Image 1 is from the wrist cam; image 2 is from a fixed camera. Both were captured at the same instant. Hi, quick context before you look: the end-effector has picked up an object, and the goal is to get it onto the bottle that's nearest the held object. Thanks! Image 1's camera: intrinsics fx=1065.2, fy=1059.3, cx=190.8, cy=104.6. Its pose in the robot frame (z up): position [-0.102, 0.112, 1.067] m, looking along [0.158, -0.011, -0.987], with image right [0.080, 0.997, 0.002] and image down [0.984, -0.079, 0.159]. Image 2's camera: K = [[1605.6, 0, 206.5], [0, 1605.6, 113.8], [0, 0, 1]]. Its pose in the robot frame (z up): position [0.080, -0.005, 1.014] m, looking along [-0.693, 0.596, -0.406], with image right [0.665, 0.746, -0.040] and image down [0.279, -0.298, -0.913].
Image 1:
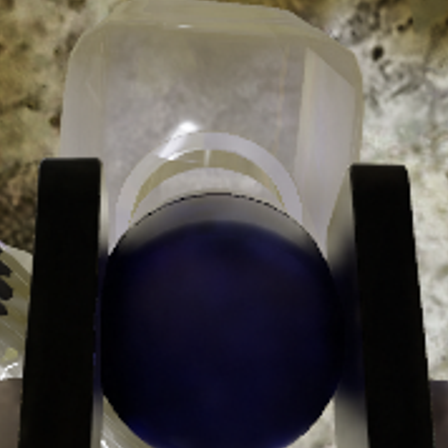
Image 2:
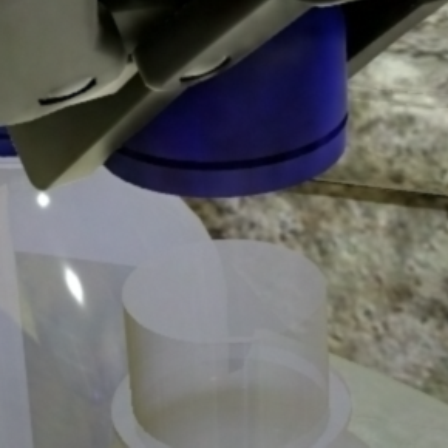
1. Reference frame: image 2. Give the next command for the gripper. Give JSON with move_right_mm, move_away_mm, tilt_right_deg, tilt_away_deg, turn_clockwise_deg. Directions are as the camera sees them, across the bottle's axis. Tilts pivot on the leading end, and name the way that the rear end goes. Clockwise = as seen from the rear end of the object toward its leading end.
{"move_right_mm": -0.4, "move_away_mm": 0.0, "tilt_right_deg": 0, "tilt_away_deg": 1, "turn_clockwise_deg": 0}
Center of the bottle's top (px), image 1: (210, 252)
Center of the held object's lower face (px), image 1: (215, 300)
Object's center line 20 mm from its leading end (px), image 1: (219, 361)
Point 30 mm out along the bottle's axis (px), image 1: (215, 323)
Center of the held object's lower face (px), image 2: (221, 140)
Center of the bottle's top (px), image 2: (223, 287)
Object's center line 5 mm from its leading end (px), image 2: (220, 103)
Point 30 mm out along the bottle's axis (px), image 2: (214, 69)
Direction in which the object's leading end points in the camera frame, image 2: [0.03, 0.91, 0.42]
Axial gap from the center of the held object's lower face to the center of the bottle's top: 21 mm
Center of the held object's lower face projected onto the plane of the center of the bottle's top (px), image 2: (227, 287)
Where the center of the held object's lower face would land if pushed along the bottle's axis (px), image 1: (212, 254)
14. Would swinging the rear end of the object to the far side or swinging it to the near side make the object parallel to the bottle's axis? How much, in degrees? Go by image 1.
Near side, 1 degree
